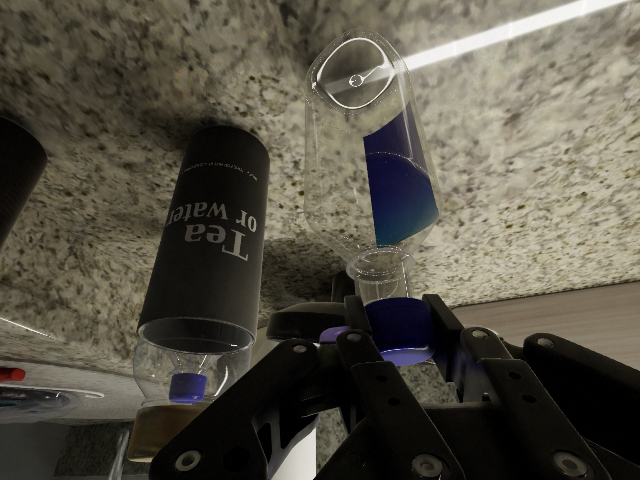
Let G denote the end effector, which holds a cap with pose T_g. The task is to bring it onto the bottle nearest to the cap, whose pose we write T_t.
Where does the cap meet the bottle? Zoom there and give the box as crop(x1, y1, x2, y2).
crop(310, 250, 440, 380)
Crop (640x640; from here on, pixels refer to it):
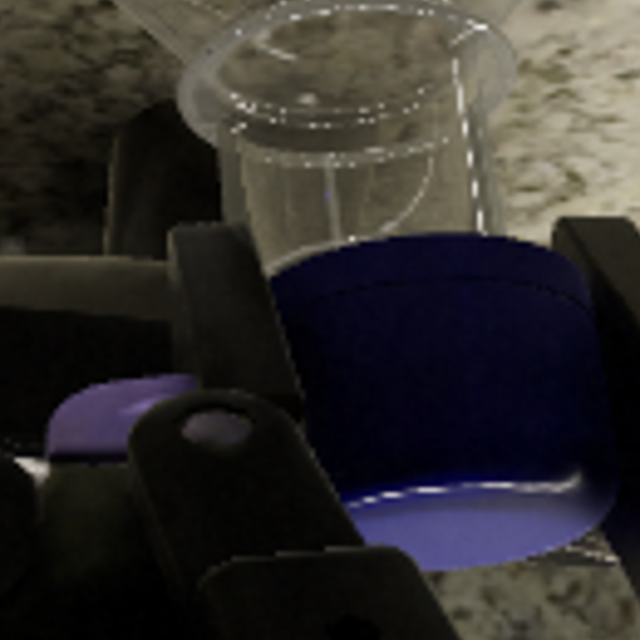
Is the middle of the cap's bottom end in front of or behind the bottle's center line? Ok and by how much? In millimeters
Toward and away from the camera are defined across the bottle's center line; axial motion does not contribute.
1.6 mm in front
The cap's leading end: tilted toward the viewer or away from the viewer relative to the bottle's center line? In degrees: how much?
1° away
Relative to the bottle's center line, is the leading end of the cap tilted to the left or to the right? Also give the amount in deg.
0°
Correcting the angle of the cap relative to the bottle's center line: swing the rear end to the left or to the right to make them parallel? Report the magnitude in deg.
0°
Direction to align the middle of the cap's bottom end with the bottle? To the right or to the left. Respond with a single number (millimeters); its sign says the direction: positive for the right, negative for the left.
-3.6
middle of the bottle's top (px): (371, 290)
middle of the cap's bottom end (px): (413, 304)
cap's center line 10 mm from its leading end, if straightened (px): (429, 414)
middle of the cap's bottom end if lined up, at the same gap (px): (374, 314)
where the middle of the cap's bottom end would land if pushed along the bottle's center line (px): (410, 280)
